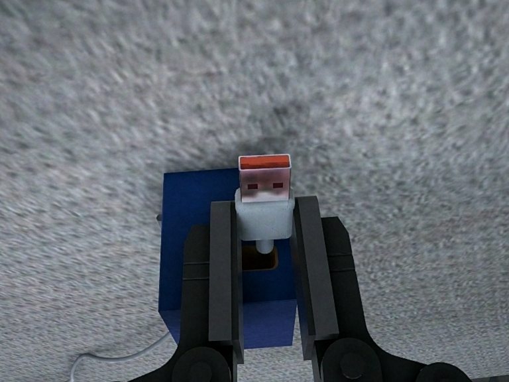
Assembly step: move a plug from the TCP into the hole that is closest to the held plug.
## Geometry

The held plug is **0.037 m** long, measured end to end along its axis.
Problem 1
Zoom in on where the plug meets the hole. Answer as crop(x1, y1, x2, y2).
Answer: crop(180, 130, 350, 300)
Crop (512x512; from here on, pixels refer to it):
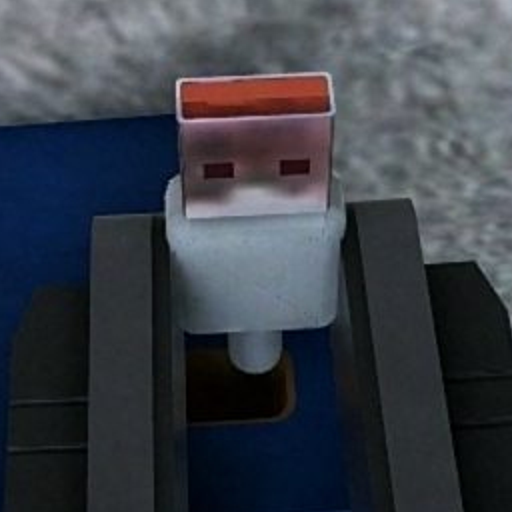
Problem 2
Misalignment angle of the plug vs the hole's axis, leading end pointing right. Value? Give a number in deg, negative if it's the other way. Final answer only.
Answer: -1
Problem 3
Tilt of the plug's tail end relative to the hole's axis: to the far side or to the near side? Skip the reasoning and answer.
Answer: far side
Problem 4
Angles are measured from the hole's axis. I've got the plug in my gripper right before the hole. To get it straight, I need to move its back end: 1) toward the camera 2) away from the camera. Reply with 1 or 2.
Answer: 1
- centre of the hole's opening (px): (207, 386)
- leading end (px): (255, 352)
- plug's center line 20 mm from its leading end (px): (254, 228)
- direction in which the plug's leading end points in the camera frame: [0.02, 0.62, 0.78]
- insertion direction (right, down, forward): [0.03, 0.55, 0.84]
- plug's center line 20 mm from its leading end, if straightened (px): (252, 245)
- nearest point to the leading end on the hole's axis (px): (204, 353)
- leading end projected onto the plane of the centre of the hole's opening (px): (255, 386)
